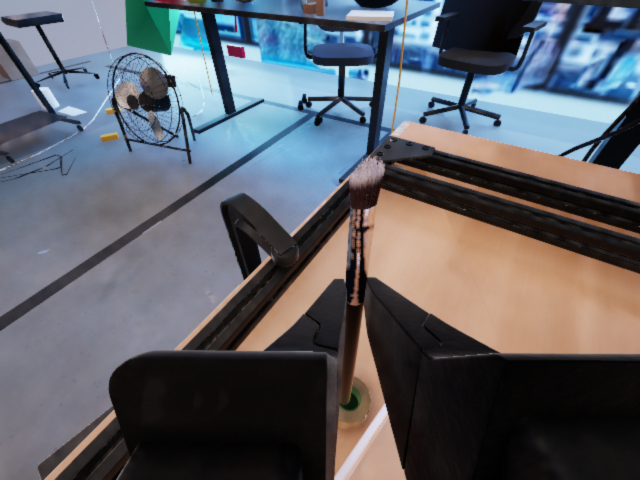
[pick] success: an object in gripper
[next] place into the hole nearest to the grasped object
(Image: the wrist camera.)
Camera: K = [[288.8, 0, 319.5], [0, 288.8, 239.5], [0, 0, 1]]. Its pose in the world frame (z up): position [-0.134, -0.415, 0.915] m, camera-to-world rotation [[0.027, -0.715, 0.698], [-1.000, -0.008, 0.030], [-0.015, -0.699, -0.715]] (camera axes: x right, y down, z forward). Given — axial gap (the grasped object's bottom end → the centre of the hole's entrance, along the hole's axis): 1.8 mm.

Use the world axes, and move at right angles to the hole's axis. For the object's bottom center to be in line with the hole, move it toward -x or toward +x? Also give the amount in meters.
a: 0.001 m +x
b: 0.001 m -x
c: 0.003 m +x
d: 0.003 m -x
a
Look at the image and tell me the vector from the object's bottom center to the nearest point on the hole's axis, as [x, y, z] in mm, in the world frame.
[1.4, -2.9, 0.0]
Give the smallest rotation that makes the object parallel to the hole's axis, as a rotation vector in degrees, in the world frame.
[-1, -8, 0]
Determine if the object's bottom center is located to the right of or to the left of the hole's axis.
left
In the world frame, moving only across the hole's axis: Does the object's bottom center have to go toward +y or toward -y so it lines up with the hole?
-y
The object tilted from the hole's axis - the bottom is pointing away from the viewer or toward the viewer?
toward
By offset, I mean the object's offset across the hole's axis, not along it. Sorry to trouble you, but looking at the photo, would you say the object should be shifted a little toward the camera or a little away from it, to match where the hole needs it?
away
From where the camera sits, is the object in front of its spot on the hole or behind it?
in front
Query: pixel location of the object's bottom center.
(343, 399)
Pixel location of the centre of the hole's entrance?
(348, 397)
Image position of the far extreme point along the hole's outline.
(350, 386)
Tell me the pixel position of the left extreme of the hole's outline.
(338, 395)
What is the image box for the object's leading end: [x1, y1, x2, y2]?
[338, 393, 349, 405]
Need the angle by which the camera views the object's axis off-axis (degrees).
24°
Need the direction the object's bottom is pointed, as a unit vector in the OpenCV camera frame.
[0.00, 0.80, 0.61]
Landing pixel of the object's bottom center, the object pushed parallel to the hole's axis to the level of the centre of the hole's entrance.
(343, 400)
